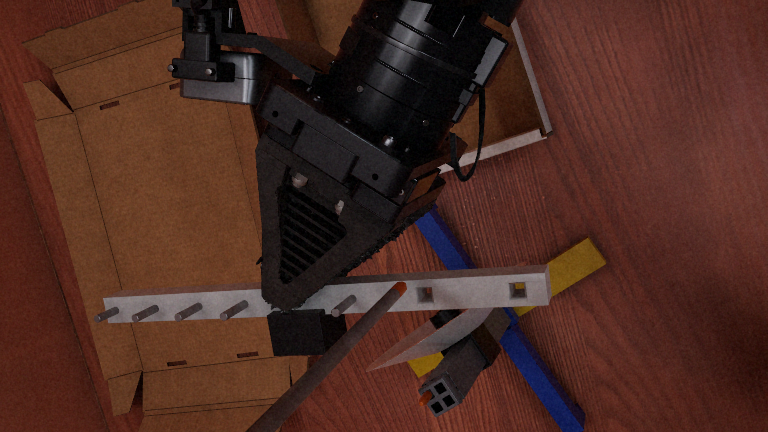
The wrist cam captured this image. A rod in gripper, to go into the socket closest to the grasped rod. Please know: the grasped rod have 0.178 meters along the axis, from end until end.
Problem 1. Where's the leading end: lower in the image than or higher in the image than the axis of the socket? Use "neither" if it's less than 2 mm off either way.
higher

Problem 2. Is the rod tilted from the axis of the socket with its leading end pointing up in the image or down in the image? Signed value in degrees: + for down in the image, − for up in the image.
-1

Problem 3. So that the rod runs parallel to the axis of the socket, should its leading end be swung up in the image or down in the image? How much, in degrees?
1 degree down

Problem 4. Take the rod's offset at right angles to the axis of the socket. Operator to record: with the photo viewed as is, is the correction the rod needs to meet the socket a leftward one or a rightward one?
Rightward

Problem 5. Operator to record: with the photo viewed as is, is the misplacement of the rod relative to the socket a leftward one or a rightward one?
Leftward

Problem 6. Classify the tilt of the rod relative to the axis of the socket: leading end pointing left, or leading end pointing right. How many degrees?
1 degree left

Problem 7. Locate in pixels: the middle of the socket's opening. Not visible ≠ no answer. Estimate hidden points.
(424, 295)

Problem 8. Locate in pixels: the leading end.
(403, 284)

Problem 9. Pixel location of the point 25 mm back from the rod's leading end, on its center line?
(385, 303)

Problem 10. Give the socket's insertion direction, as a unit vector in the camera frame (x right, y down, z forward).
[0.32, -0.16, 0.93]

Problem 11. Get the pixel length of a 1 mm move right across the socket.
2.2

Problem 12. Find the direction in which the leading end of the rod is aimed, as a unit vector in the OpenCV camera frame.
[0.30, -0.19, 0.93]

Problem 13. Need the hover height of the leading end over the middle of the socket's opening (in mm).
15

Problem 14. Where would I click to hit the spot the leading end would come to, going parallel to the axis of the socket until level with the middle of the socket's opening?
(413, 276)

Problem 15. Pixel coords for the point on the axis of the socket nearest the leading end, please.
(415, 304)
